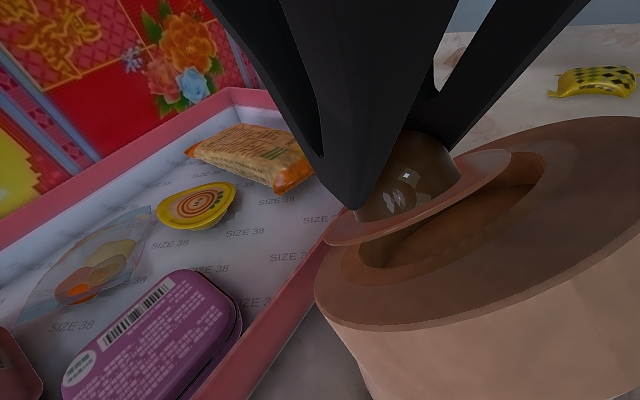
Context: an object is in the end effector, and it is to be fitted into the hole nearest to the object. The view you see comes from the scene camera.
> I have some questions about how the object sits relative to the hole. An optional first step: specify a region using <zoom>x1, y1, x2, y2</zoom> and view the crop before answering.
<zoom>240, 20, 620, 400</zoom>
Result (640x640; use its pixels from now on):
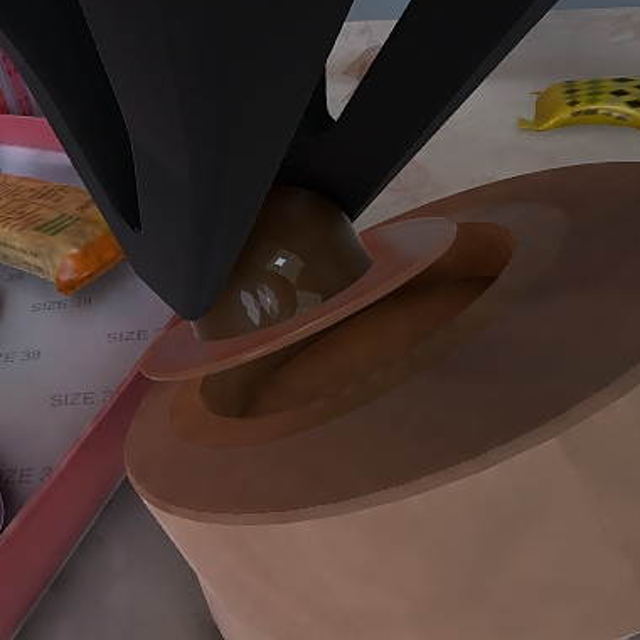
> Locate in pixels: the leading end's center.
(284, 297)
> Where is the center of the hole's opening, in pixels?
(335, 313)
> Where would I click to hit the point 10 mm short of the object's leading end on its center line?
(256, 239)
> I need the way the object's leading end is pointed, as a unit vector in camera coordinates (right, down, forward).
[0.46, 0.88, 0.11]
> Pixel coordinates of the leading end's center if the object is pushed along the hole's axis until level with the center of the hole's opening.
(309, 337)
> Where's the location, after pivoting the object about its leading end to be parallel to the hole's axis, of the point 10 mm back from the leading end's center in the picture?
(250, 243)
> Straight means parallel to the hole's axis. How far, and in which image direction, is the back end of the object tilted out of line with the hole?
6° to the right
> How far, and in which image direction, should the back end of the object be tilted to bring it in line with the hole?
6° to the left
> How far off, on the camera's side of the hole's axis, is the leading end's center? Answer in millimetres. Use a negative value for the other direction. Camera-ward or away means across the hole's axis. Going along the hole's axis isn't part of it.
4
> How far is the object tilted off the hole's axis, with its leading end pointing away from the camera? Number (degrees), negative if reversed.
-3
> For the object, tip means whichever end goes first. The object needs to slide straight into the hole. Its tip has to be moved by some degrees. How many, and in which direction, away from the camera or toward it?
3 degrees, away from the camera.
